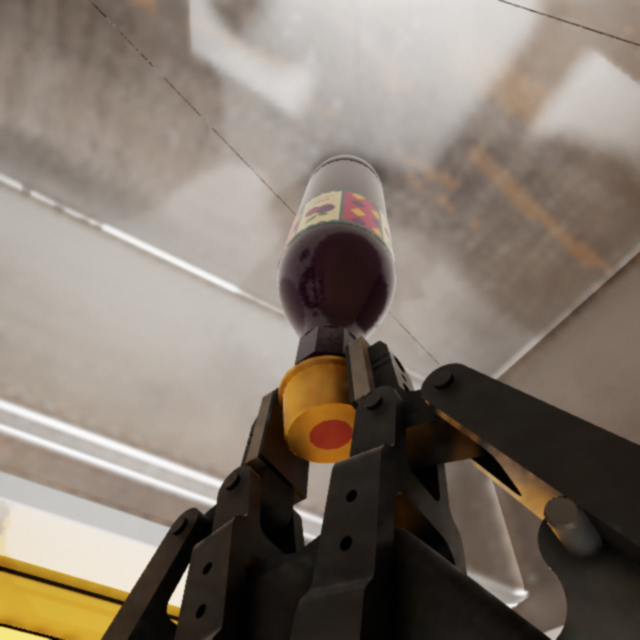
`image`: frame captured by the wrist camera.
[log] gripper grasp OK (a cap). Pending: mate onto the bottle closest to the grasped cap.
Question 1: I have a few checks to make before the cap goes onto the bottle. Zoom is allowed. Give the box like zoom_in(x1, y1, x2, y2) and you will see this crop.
zoom_in(220, 330, 380, 490)
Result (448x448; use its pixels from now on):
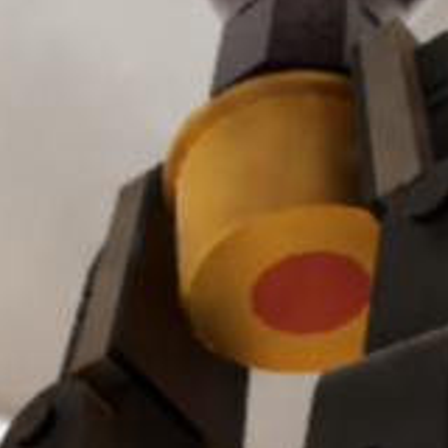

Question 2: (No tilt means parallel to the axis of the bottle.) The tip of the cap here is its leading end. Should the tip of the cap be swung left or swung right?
It should be swung right.

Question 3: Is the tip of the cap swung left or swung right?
It's swung left.

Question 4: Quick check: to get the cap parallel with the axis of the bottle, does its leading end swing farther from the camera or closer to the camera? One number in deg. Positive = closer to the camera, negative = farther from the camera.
2.1

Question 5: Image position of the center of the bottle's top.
(299, 133)

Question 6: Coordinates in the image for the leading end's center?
(292, 172)

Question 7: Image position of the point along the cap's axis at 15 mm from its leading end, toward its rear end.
(306, 260)

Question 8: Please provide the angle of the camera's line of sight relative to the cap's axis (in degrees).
43.9°

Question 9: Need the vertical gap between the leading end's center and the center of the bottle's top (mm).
7.1 mm

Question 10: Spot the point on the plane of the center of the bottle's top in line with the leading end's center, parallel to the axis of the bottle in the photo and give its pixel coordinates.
(295, 134)

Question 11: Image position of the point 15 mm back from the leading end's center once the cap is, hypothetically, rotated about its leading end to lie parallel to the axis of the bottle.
(282, 263)
